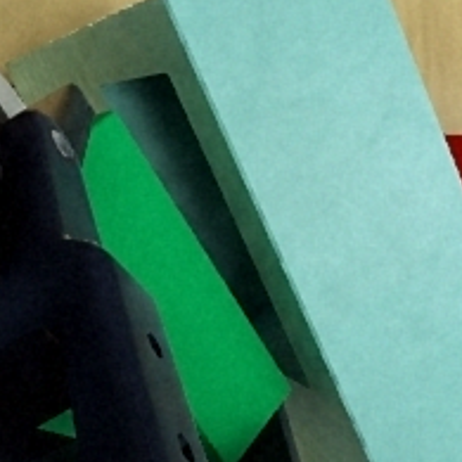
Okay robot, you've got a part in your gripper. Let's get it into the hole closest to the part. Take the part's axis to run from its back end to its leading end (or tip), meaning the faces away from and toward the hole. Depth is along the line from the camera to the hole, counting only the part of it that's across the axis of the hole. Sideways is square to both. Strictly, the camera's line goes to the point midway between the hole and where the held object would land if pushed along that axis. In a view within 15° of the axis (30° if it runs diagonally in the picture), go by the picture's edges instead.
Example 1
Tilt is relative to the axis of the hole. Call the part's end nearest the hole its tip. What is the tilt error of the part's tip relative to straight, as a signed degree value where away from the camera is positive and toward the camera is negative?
+7°

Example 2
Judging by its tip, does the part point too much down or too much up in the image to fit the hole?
up
